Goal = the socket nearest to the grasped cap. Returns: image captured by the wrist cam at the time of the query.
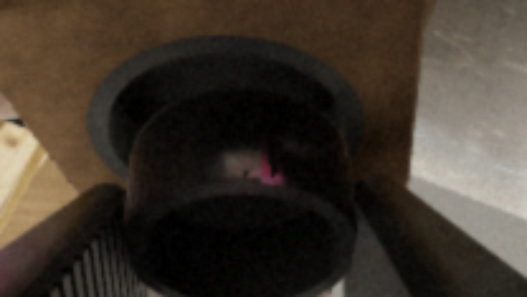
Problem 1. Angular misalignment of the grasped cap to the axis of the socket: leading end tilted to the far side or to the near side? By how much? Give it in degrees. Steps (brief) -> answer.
Leading end at [240, 165]
10 mm back along its center line: [241, 216]
If it were straight, that would be at [241, 220]
The difference has a component of 3.3 px to the near side
At about 3.25 px/mm, that's 3.3 / 3.25 = 1.0 mm
Its rear end leans asin(1.0 / 10) = 6° that way, so its leading end points to the far side
Final answer: far side, 6°
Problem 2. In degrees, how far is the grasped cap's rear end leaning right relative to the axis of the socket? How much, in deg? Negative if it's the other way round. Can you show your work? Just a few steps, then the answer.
Leading end at [240, 165]
10 mm back along its center line: [241, 216]
If it were straight, that would be at [241, 220]
The difference has a component of 0.1 px left
At about 6.42 px/mm, that's 0.1 / 6.42 = 0.0 mm
Its rear end leans asin(0.0 / 10) = 0° that way
Final answer: 0
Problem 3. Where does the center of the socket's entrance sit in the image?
[226, 139]
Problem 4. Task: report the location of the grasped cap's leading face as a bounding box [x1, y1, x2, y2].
[131, 81, 348, 228]
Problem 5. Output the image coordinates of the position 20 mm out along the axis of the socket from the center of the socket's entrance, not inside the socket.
[227, 250]
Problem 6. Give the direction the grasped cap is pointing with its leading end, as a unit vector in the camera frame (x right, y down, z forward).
[-0.02, -0.89, 0.45]
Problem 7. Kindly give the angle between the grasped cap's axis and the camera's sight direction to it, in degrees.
50°
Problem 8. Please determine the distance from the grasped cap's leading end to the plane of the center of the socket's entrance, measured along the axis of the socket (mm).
3.8 mm
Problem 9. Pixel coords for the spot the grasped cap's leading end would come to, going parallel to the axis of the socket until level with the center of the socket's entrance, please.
[240, 145]
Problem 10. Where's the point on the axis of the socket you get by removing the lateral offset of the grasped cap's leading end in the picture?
[226, 159]
